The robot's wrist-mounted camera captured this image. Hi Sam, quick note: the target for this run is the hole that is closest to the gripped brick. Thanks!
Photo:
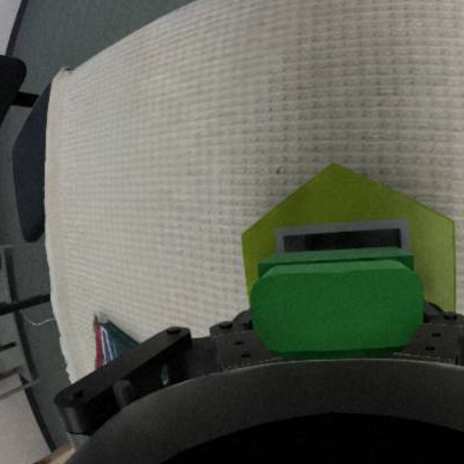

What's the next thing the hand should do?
Swing the gripped brick's back end 15 deg to the left, pivoting on its leading end. Shift the gripped brick 7.2 mm toward the top of the picture. Then slide it straight in.
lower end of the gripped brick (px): (337, 309)
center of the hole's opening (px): (343, 291)
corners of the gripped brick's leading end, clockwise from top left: (273, 252), (396, 246), (396, 359), (284, 364)
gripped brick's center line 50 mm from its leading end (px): (339, 347)
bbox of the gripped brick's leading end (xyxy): [273, 246, 396, 364]
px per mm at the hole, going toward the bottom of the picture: 1.8
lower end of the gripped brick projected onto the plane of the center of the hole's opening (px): (342, 303)
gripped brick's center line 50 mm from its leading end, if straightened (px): (304, 346)
